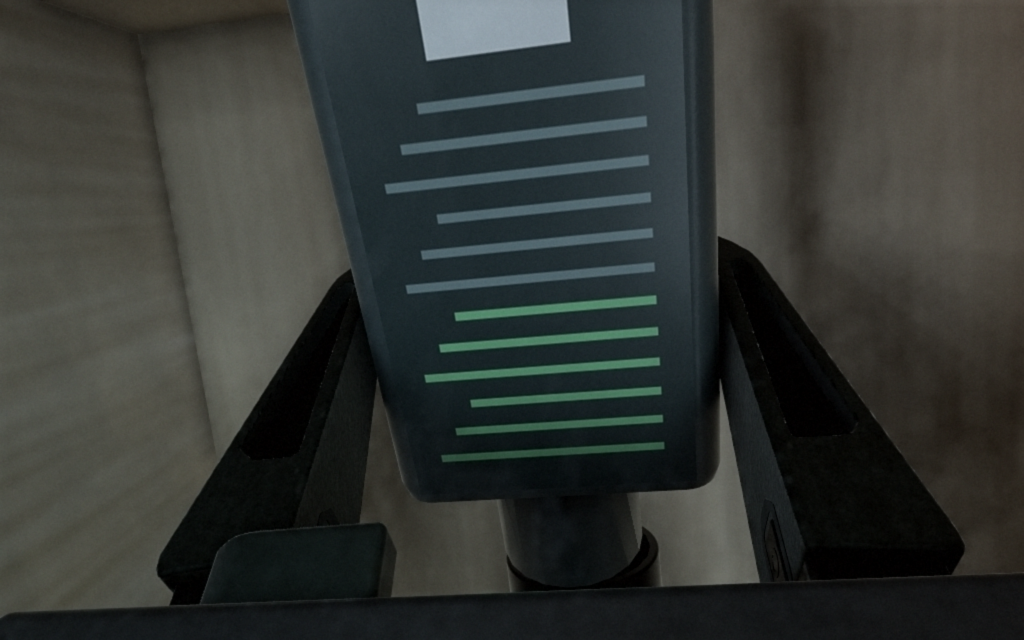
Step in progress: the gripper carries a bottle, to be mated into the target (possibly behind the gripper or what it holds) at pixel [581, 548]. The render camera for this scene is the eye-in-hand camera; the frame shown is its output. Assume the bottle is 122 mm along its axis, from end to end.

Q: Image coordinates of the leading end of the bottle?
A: [572, 535]
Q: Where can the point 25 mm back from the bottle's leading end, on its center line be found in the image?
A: [561, 442]
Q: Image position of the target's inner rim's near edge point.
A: [585, 584]
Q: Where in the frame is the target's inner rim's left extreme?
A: [513, 554]
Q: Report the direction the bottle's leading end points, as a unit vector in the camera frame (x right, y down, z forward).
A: [0.13, 0.90, 0.42]
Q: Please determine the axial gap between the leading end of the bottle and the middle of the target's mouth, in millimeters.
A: 8
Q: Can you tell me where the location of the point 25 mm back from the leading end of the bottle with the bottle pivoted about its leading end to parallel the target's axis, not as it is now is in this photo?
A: [560, 428]
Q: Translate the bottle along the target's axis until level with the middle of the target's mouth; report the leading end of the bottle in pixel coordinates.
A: [576, 567]
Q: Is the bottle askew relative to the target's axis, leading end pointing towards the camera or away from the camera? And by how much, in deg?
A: 15° away
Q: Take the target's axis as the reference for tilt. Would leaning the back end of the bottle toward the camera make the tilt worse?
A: Yes
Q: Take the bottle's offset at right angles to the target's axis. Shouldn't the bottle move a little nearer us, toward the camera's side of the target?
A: No
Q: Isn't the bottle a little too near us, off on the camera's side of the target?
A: Yes
